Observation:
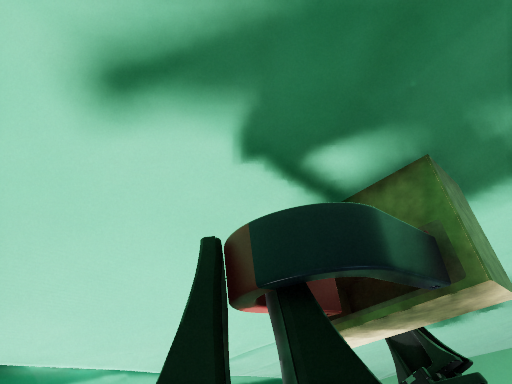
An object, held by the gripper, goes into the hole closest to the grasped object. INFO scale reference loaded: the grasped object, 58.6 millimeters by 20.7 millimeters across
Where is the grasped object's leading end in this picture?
(377, 279)

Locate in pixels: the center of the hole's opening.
(373, 278)

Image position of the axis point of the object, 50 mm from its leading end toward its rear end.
(311, 265)

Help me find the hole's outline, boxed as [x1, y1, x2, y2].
[315, 229, 449, 322]

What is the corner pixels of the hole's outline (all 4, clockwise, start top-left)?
(315, 278), (427, 229), (449, 278), (325, 322)

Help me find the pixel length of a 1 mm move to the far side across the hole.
2.1

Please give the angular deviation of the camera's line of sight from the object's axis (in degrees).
26°

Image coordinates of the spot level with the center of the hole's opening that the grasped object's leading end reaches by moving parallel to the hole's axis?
(380, 280)

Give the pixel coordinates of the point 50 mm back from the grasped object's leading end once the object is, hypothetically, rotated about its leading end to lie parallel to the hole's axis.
(309, 254)

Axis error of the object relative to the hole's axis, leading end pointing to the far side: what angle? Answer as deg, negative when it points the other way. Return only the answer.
3

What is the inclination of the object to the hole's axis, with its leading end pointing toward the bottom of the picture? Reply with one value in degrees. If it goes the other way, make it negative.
-4

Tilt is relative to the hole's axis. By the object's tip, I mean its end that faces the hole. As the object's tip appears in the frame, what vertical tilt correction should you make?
Tip tilted down

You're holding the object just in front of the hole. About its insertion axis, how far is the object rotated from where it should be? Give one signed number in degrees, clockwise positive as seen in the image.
+5°

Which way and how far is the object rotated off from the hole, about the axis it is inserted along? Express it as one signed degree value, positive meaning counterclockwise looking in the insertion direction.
-5°

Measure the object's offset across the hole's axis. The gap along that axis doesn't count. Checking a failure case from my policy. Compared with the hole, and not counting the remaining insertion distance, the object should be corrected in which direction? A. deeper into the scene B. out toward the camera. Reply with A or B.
A

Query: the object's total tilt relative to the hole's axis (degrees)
5°
